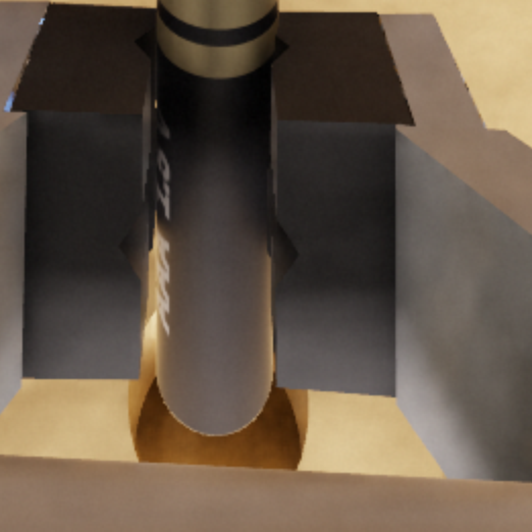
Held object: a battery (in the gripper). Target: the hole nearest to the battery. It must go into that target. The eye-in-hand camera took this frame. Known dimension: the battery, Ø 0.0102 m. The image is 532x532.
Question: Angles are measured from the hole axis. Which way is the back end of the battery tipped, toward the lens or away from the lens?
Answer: Away from the lens
